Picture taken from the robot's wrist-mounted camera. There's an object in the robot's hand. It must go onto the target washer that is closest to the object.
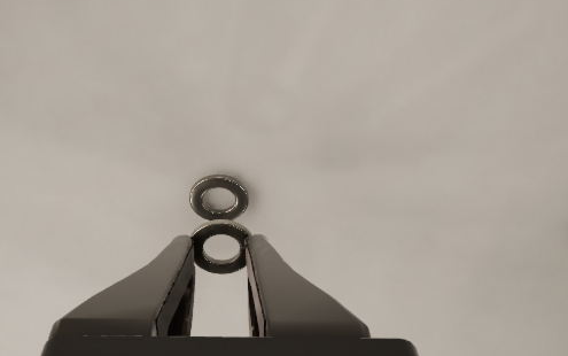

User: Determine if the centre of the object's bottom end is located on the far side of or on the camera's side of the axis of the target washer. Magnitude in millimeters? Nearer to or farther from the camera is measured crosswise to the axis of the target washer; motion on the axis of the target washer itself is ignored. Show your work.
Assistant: Leading end at [221, 245], target washer at [219, 201]
Gap along the axis ≈ 26.7 mm
Pushed straight on, it lands at [224, 186]
Its miss has a component of 14.7 px towards the camera
Scale that way ≈ 2.34 px/mm
Offset = 14.7 / 2.34 = 6.3 mm
Final answer: Camera's side, 6.3 mm

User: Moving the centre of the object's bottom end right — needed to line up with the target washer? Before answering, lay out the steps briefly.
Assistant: Leading end at [221, 245], target washer at [219, 201]
Gap along the axis ≈ 26.7 mm
Pushed straight on, it lands at [224, 186]
Its miss has a component of 4.7 px right
Scale that way ≈ 3.09 px/mm
Offset = 4.7 / 3.09 = 1.5 mm
Final answer: No

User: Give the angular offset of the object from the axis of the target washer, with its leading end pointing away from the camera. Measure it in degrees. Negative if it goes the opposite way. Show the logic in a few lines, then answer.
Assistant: Leading end at [221, 245]
10 mm back along its center line: [221, 268]
If it were straight, that would be at [220, 270]
The difference has a component of 2.4 px towards the camera
At about 2.43 px/mm, that's 2.4 / 2.43 = 1.0 mm
Its tail end leans asin(1.0 / 10) = 6° that way, so its leading end points away from the camera
Final answer: 6

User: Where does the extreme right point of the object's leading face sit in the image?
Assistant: [255, 247]

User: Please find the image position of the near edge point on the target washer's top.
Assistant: [220, 177]

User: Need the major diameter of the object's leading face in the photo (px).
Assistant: 67 px

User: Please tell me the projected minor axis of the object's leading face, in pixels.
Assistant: 51 px

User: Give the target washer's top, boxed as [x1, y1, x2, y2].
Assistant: [189, 178, 248, 222]

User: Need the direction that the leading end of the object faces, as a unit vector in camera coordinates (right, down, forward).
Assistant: [0.00, -0.60, 0.80]
